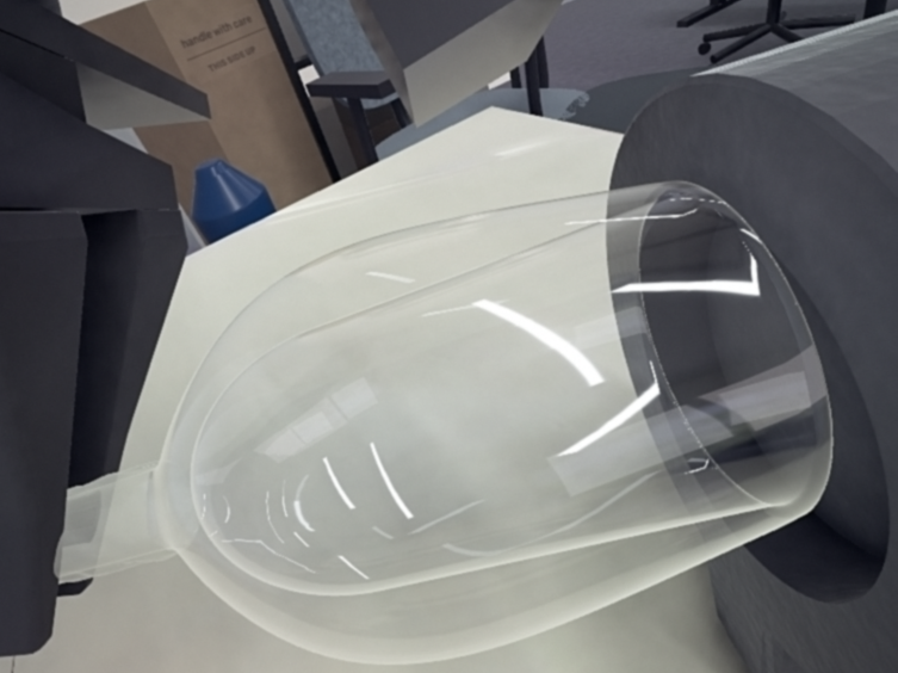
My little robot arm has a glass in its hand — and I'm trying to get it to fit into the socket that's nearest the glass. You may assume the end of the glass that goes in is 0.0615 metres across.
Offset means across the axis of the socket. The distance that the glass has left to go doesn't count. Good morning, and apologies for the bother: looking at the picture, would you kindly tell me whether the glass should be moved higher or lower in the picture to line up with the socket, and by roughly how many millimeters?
Lower, by 8.3 mm
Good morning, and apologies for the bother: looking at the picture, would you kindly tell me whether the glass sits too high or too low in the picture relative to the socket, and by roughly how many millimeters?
Too high, by 8.3 mm
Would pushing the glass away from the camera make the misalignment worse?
No
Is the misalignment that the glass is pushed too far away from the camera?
No
